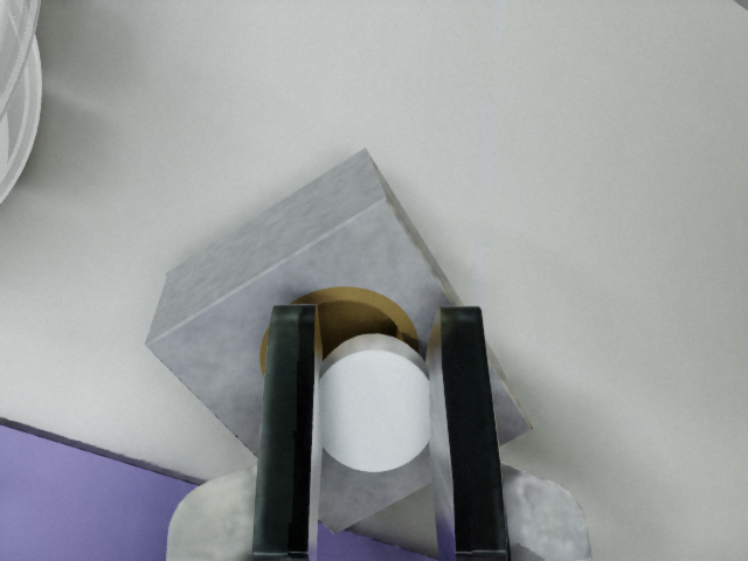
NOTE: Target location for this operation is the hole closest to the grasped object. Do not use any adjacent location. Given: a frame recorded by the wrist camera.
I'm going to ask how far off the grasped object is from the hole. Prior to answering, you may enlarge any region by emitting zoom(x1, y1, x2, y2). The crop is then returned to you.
zoom(150, 170, 510, 530)
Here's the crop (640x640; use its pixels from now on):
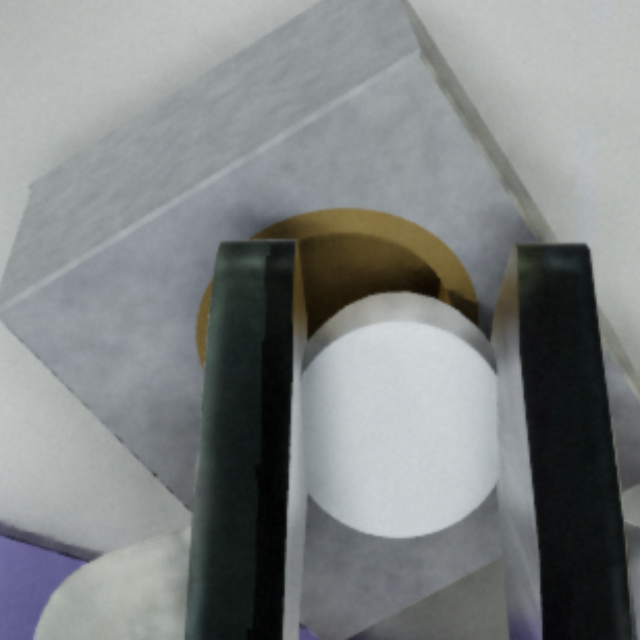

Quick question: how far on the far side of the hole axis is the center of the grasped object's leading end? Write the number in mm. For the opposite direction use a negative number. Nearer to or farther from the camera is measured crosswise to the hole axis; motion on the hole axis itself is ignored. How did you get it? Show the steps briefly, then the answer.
Leading end at (398, 387), hole at (339, 332)
Gap along the axis ≈ 5.5 mm
Pushed straight in, it lands at (391, 356)
Its miss has a component of 33.8 px farther from the camera
Scale that way ≈ 7.58 px/mm
Offset = 33.8 / 7.58 = 4.5 mm
=> 4.5

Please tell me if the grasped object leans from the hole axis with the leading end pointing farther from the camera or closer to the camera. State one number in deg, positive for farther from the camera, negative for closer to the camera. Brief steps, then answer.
Leading end at (398, 387)
10 mm back along its center line: (398, 419)
If it were straight, that would be at (412, 451)
The difference has a component of 29.1 px closer to the camera
At about 8.05 px/mm, that's 29.1 / 8.05 = 3.6 mm
Its rear end leans asin(3.6 / 10) = 21° that way, so its leading end points farther from the camera
=> 21
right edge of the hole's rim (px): (451, 311)
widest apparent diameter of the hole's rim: 230 px
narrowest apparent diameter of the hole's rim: 188 px
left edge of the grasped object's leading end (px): (301, 404)
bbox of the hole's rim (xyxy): [224, 233, 452, 422]
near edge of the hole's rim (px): (320, 235)
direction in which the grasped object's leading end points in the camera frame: [-0.01, -0.13, 0.99]
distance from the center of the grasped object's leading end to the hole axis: 6.7 mm
